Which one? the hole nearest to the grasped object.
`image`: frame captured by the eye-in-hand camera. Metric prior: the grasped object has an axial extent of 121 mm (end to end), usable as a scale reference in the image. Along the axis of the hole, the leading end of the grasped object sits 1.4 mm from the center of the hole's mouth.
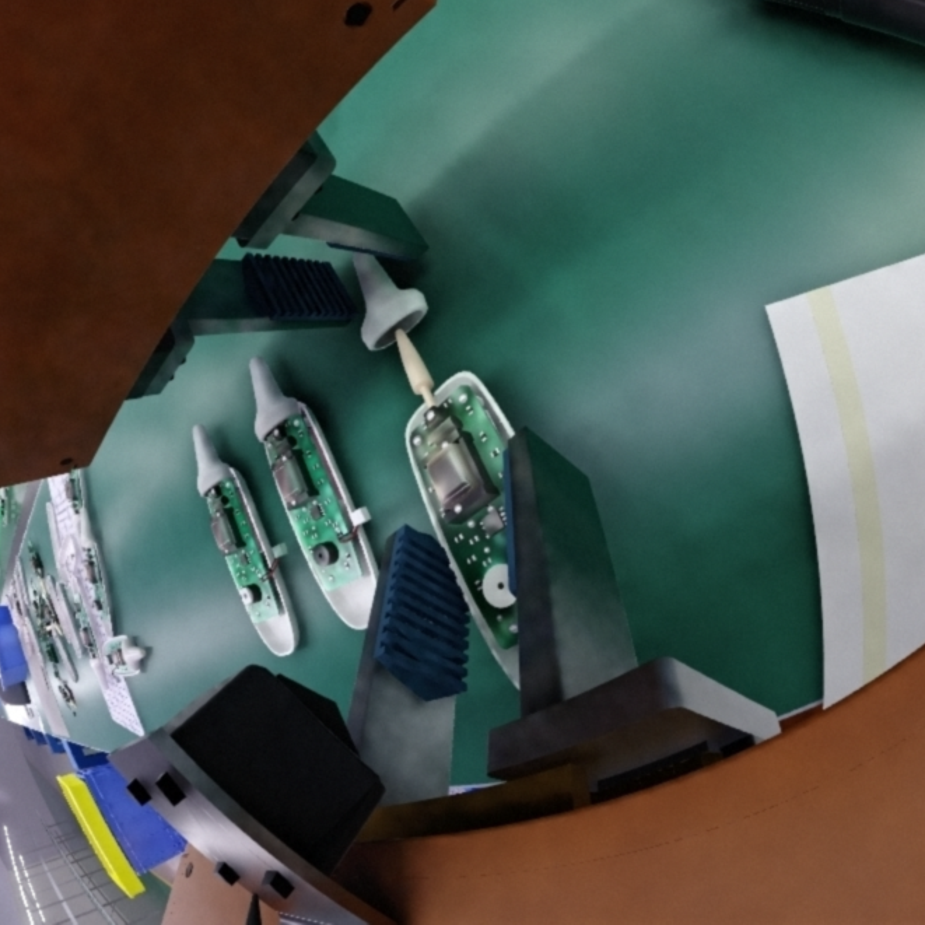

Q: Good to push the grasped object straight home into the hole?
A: Not yet. Tilt the grasped object's rear end 17.8° away from the camera, pivoting on its leading end. Then push it straight in.
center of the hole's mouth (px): (398, 329)
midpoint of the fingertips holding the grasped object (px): (482, 514)
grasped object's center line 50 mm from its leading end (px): (455, 456)
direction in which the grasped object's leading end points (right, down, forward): [-0.34, -0.74, 0.58]
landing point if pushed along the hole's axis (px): (397, 328)
